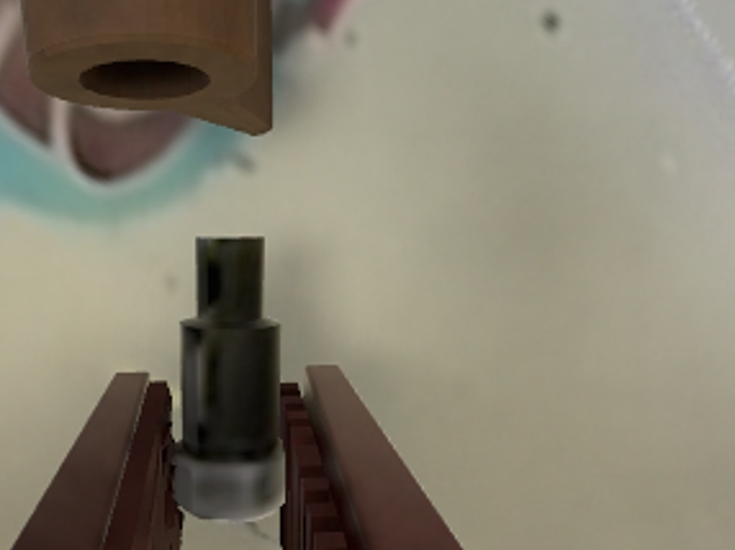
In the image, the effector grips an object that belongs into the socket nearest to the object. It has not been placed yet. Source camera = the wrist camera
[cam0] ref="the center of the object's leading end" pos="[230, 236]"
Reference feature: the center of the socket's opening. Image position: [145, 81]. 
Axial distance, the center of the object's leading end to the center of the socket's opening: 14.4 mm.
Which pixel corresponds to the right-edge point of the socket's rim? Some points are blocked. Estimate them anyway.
[211, 80]
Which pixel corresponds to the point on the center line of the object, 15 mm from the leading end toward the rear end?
[230, 388]
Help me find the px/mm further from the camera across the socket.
3.3
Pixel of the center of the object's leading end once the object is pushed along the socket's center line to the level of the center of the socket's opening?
[225, 73]
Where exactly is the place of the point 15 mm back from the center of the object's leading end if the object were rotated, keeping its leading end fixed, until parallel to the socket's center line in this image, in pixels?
[234, 390]
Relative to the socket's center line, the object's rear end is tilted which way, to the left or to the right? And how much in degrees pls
1 deg left
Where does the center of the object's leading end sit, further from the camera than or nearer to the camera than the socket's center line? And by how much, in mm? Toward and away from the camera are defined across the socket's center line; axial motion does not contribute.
2 mm nearer
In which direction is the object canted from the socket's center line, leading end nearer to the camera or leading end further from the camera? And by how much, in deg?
6 deg nearer
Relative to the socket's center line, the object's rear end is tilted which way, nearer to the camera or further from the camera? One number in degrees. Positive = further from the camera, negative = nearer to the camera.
6
